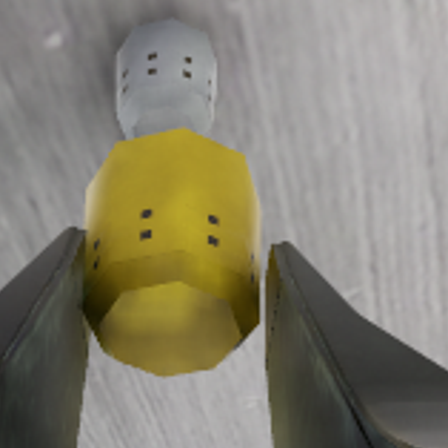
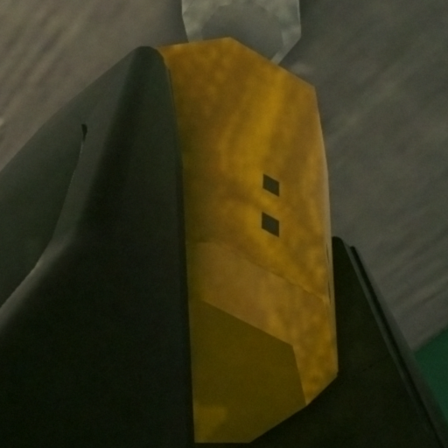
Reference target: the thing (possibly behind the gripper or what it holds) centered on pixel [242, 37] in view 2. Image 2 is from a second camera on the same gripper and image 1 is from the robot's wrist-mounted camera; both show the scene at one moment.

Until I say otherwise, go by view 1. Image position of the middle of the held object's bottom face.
[173, 196]
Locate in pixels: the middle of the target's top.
[164, 132]
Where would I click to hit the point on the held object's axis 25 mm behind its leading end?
[170, 315]
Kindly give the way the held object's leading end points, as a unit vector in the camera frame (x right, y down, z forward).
[-0.03, -0.63, 0.77]
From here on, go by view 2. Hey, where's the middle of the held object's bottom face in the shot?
[205, 136]
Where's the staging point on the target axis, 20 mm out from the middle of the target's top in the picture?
[246, 128]
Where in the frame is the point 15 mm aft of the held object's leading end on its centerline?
[194, 243]
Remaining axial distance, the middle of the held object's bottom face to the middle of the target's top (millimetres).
20.0 mm
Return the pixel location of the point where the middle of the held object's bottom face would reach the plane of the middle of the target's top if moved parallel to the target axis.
[209, 45]
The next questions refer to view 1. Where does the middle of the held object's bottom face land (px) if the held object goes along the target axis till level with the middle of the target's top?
[175, 113]
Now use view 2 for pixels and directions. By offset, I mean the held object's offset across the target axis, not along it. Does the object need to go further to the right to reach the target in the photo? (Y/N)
Y
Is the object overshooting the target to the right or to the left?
left
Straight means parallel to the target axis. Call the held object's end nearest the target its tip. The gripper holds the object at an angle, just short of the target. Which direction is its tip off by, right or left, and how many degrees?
Right, 3 degrees
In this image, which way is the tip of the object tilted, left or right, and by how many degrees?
Right, 3 degrees
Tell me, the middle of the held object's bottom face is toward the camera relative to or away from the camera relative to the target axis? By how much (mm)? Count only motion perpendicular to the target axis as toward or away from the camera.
Away, 1.1 mm
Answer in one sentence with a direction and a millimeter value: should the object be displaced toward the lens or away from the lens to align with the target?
It should be displaced 1.1 mm toward the lens.
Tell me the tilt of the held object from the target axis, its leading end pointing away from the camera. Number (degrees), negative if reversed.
-3
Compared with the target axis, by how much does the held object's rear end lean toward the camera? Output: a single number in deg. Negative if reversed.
-3
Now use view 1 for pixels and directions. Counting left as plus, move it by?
1.9 mm
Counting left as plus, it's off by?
-1.9 mm
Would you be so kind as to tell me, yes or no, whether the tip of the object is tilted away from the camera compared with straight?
Yes
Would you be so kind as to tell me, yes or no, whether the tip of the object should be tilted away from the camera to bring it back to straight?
No
